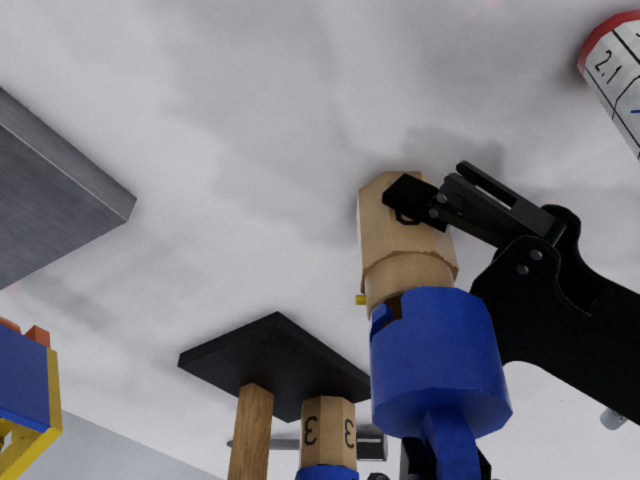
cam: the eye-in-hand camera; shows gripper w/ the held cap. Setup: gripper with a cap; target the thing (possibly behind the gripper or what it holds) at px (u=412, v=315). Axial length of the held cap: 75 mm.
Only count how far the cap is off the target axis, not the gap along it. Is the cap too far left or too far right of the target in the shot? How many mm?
Right, 6 mm

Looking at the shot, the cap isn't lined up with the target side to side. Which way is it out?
Right

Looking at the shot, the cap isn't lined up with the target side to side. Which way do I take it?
Left

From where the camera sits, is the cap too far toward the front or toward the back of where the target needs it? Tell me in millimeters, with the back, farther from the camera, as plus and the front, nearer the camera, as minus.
-2 mm
